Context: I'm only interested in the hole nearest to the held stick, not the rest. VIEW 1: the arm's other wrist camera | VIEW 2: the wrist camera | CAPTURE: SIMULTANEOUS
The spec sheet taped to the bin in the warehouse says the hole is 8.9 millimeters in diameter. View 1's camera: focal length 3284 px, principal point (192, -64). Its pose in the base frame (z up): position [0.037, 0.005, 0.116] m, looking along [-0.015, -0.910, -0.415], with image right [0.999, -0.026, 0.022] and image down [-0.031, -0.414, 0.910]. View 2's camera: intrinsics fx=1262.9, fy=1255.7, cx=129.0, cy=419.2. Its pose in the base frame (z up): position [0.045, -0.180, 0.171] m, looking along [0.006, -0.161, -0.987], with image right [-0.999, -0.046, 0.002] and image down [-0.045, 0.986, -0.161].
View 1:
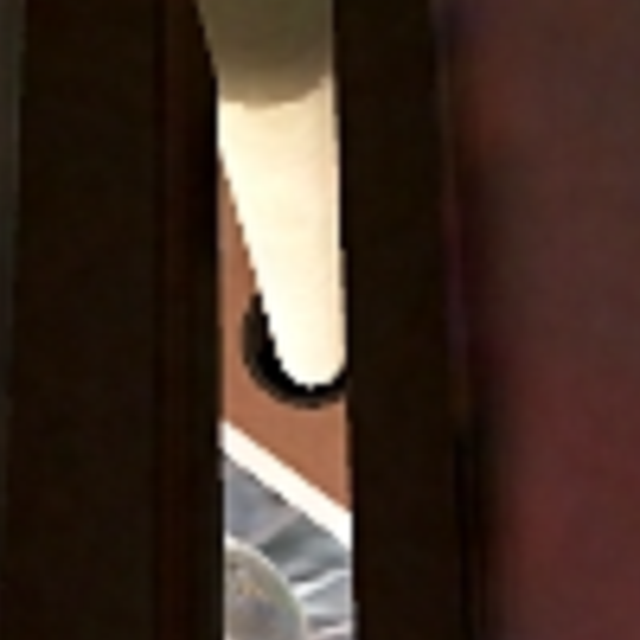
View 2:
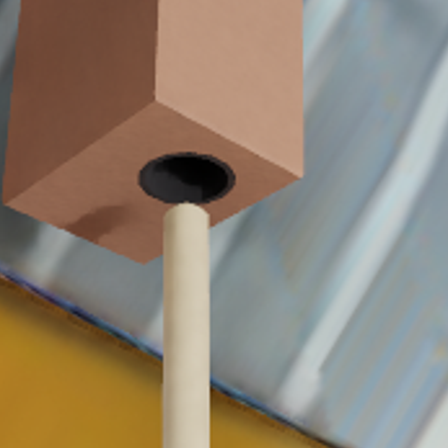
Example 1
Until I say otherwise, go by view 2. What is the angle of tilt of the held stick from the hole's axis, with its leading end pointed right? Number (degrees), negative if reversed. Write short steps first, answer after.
Leading end at (186, 209)
20 mm back along its center line: (186, 385)
If it were straight, that would be at (180, 386)
The difference has a component of 5.5 px right
At about 10.29 px/mm, that's 5.5 / 10.29 = 0.5 mm
Its back end leans asin(0.5 / 20) = 1° that way, so its leading end points left
=> -1

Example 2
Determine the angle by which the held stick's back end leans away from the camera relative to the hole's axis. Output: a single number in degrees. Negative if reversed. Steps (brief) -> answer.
Leading end at (186, 209)
20 mm back along its center line: (186, 385)
If it were straight, that would be at (180, 386)
The difference has a component of 0.8 px towards the camera
At about 4.04 px/mm, that's 0.8 / 4.04 = 0.2 mm
Its back end leans asin(0.2 / 20) = 1° that way, so its leading end points away from the camera
=> -1

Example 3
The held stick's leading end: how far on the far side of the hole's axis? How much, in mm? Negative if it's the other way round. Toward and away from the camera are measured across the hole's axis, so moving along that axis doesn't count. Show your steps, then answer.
Leading end at (186, 209), hole at (186, 179)
Gap along the axis ≈ 4.6 mm
Pushed straight in, it lands at (187, 171)
Its miss has a component of 8.2 px towards the camera
Scale that way ≈ 5.21 px/mm
Offset = 8.2 / 5.21 = 1.6 mm
=> -1.6
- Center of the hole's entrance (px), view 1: (310, 337)
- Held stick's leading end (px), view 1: (312, 354)
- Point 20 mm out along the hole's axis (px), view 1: (314, 311)
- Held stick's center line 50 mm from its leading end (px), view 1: (302, 289)
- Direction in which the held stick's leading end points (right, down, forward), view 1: [0.05, 0.20, 0.98]
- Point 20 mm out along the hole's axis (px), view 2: (181, 350)
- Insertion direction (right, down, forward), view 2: [0.04, -0.93, 0.37]
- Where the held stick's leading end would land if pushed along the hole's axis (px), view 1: (311, 359)
